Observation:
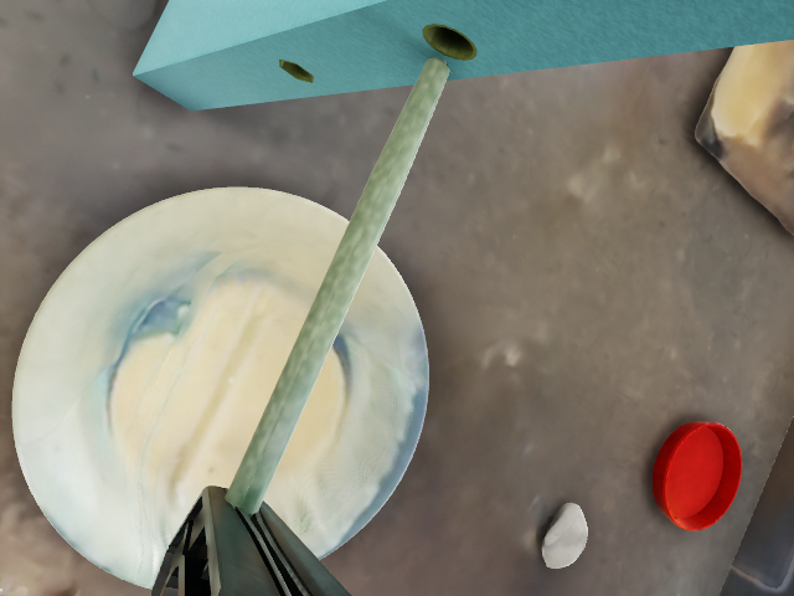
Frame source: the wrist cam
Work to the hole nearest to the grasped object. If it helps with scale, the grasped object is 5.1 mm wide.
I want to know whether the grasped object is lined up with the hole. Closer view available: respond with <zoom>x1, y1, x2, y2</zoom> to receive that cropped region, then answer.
<zoom>320, 0, 570, 250</zoom>
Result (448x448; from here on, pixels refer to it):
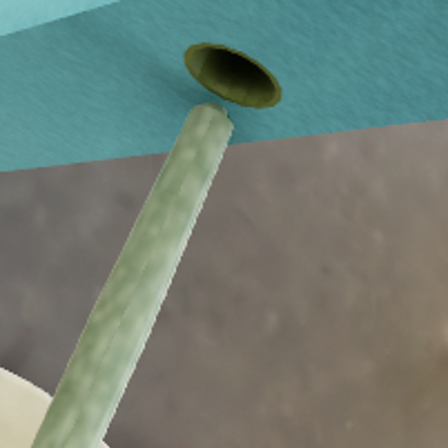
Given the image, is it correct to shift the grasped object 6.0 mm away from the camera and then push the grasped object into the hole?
No. That move goes the wrong way. Move the grasped object 6.0 mm towards the camera. Then push it straight in.
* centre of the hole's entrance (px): [232, 76]
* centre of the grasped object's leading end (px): [216, 108]
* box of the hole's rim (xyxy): [189, 47, 275, 104]
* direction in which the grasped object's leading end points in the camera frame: [0.40, -0.91, 0.08]
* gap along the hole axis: 0.3 mm
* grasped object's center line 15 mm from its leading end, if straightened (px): [146, 264]
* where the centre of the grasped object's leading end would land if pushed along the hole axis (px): [218, 106]
